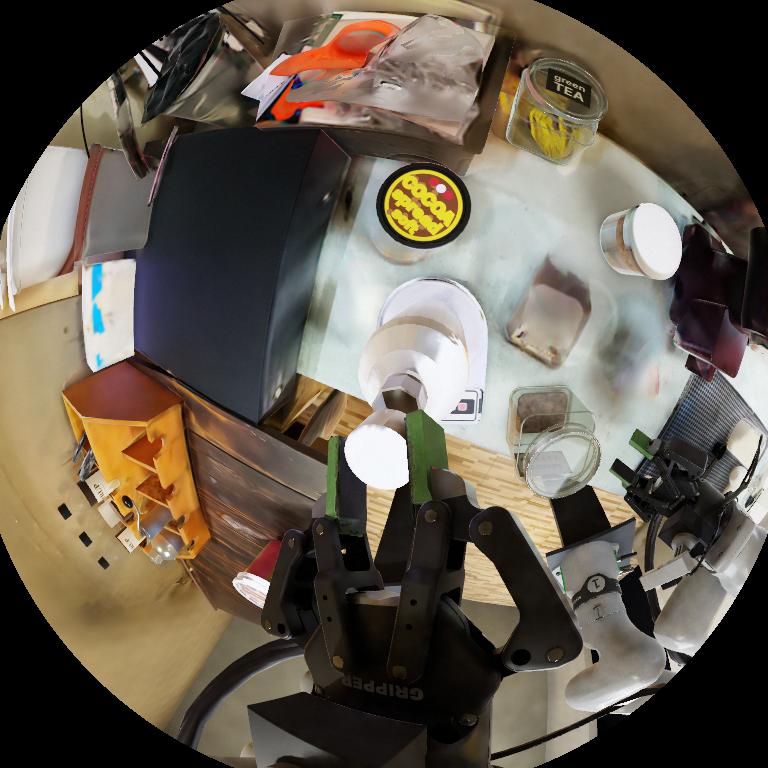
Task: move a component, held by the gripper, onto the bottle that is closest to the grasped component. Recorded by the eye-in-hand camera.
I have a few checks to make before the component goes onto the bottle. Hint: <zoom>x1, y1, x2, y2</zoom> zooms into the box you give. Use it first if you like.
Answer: <zoom>330, 360, 480, 510</zoom>
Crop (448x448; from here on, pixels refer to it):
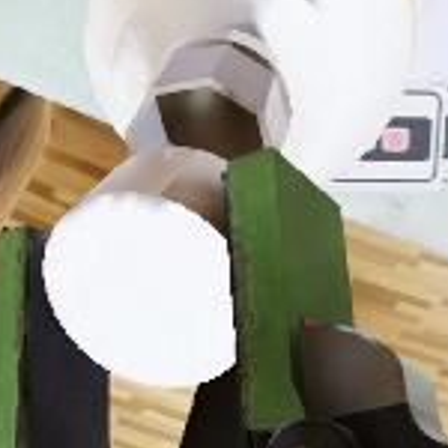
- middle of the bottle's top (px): (199, 150)
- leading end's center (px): (186, 240)
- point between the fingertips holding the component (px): (161, 220)
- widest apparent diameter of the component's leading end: 200 px
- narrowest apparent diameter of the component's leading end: 166 px
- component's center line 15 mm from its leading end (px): (152, 284)
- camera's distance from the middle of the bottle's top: 14.8 cm
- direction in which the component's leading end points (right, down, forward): [0.36, -0.27, 0.89]
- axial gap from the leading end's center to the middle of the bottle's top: 15.2 mm
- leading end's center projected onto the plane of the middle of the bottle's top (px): (203, 194)
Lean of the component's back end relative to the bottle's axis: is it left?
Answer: yes
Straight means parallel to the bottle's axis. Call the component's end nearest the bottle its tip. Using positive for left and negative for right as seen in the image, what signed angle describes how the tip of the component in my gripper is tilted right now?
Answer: -9°
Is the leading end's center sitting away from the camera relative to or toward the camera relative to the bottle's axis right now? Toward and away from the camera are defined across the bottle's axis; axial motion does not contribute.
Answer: away
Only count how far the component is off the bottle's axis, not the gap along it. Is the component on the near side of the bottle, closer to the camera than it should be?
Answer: No
